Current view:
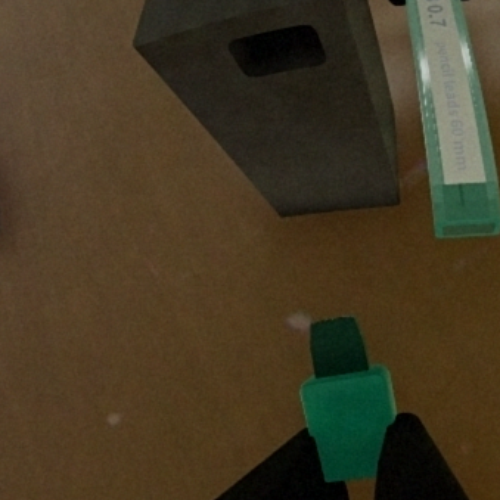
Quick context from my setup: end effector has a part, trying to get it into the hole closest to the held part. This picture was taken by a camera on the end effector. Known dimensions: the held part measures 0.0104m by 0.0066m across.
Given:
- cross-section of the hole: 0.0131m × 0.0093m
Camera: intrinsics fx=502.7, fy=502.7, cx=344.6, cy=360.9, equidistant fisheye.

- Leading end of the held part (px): (332, 319)
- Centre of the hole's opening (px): (277, 52)
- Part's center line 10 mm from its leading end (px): (349, 400)
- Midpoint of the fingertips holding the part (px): (368, 456)
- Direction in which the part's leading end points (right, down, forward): [-0.19, -0.97, -0.15]
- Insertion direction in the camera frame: [-0.01, -0.99, 0.13]
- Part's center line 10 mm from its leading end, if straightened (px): (334, 404)
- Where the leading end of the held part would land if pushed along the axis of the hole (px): (331, 59)
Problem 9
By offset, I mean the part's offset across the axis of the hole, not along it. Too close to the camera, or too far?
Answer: Too far.
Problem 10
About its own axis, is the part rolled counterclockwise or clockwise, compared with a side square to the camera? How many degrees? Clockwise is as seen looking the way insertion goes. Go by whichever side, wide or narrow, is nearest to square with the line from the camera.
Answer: 12 degrees counterclockwise
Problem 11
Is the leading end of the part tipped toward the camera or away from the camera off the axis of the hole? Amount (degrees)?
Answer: 16 degrees toward
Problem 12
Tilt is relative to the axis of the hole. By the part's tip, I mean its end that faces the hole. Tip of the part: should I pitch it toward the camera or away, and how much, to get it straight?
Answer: Away, 16°
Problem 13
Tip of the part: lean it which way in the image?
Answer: Right
